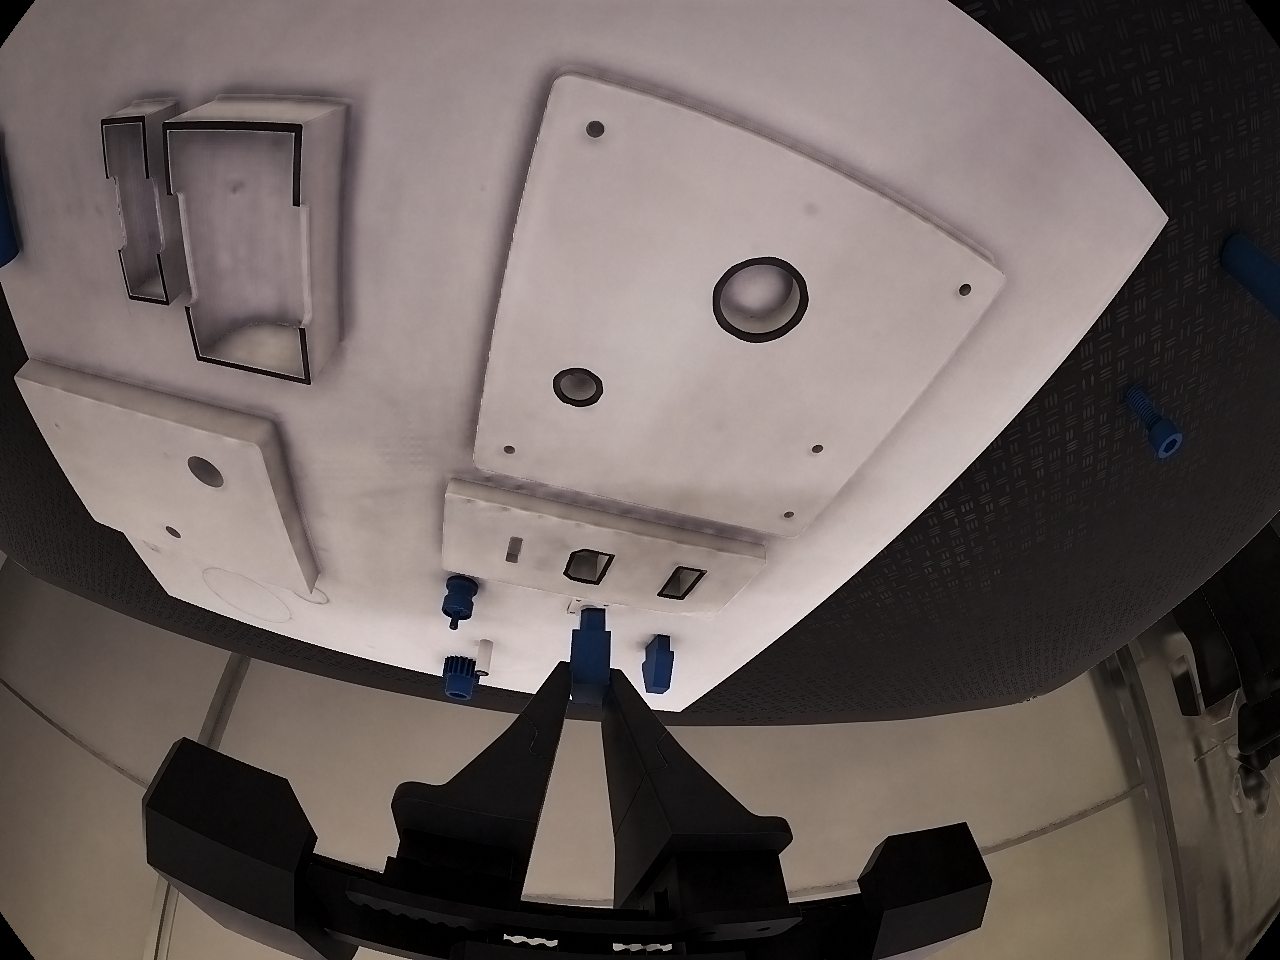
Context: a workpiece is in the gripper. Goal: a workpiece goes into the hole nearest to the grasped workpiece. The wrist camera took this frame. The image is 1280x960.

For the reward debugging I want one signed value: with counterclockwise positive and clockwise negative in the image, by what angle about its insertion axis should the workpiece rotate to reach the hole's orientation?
-16°
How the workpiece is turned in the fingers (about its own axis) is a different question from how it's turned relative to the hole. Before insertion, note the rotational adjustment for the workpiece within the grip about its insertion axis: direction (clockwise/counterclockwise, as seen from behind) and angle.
Clockwise, 10°
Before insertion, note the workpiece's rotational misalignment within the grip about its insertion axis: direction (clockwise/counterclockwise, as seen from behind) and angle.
Counterclockwise, 10°
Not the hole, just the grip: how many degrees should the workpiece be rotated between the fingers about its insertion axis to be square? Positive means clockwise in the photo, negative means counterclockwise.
10°
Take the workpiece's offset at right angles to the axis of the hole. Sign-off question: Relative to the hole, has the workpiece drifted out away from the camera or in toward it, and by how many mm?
In toward the camera, 5.4 mm
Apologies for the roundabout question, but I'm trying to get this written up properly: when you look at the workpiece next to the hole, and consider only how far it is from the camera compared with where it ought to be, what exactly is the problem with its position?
It's too close to the camera
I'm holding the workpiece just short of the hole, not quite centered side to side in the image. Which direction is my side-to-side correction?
Leftward.
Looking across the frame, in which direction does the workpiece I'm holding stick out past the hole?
To the right.
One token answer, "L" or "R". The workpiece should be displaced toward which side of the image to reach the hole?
L
